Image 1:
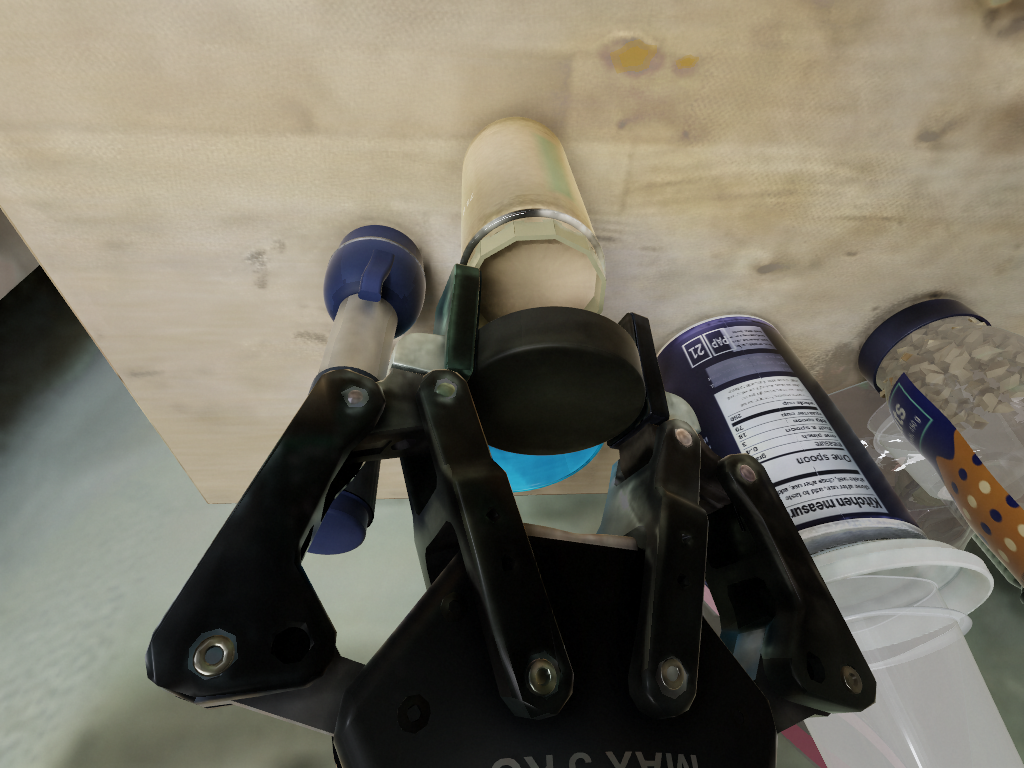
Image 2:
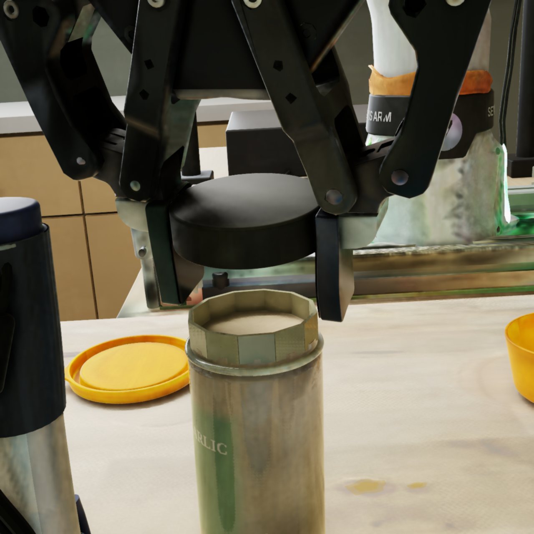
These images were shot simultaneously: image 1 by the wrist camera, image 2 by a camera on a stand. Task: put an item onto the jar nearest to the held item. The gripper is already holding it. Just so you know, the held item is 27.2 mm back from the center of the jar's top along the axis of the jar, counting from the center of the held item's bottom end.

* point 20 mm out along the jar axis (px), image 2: (248, 254)
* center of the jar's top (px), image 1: (535, 299)
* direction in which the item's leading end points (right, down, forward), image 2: [0.08, 0.90, 0.43]
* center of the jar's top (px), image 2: (252, 310)

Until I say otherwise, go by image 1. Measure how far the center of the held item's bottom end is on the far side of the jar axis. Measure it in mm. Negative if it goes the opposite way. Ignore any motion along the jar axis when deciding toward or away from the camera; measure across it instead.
5.1

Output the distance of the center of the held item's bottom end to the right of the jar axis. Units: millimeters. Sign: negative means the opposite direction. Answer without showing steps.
0.6
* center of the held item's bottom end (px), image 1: (546, 370)
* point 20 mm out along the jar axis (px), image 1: (540, 340)
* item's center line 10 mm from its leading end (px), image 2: (248, 207)

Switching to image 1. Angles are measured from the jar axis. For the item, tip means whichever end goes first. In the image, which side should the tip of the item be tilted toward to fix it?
Left

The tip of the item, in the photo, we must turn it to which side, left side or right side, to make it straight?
left
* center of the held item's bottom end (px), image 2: (251, 236)

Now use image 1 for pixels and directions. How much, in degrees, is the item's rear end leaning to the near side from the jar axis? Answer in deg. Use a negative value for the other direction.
-8
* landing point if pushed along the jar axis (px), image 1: (538, 312)
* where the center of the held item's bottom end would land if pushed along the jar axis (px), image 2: (256, 315)
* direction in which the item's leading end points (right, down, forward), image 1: [-0.01, -0.79, 0.62]
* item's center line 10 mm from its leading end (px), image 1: (548, 399)
